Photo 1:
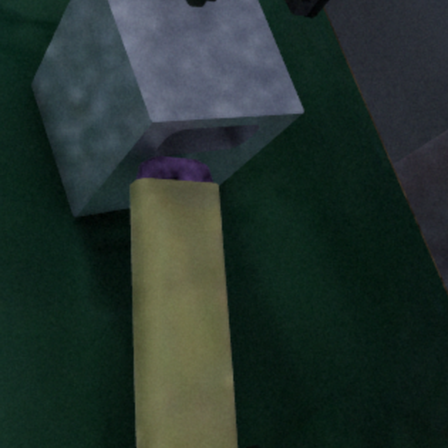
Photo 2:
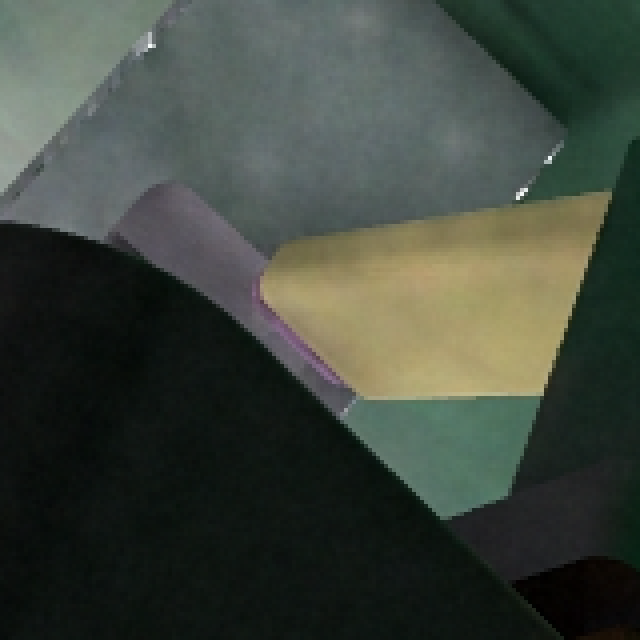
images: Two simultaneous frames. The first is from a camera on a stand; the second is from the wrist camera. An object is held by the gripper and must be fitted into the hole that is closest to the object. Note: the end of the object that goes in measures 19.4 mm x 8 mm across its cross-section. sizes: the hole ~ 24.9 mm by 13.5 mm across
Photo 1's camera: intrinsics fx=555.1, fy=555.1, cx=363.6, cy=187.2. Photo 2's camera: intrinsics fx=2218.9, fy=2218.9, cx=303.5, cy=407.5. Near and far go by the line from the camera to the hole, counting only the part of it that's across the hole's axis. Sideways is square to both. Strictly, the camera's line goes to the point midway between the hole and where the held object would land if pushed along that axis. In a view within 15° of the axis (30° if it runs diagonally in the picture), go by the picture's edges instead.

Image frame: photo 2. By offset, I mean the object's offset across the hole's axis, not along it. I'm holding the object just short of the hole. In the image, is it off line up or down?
down

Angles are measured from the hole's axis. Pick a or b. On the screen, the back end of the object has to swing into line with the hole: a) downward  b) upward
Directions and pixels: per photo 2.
b

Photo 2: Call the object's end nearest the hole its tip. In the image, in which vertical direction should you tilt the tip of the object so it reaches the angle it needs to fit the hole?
Down

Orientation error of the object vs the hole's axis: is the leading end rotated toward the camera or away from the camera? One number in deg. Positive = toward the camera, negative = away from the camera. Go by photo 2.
13

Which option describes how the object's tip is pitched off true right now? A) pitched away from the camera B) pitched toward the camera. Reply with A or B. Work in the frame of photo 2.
B

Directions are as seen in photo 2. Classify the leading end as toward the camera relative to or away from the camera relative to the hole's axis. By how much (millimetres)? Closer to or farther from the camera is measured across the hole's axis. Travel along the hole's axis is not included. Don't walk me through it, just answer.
Away, 6.7 mm

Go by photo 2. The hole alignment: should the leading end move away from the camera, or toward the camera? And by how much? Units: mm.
Toward, 6.7 mm

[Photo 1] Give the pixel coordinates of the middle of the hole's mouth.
[209, 139]

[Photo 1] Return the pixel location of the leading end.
[174, 160]

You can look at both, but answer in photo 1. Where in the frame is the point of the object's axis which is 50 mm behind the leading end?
[185, 387]

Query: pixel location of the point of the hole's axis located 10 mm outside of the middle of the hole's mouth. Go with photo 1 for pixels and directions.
[223, 177]

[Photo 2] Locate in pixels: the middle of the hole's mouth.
[213, 293]

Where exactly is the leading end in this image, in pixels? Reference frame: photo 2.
[301, 323]

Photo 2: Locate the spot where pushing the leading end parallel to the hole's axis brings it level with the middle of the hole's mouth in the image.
[292, 327]

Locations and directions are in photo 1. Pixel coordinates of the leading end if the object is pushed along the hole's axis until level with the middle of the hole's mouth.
[170, 149]

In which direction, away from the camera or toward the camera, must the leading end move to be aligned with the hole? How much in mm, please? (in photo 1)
Away, 2.2 mm

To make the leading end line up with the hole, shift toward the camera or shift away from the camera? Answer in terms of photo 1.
Away
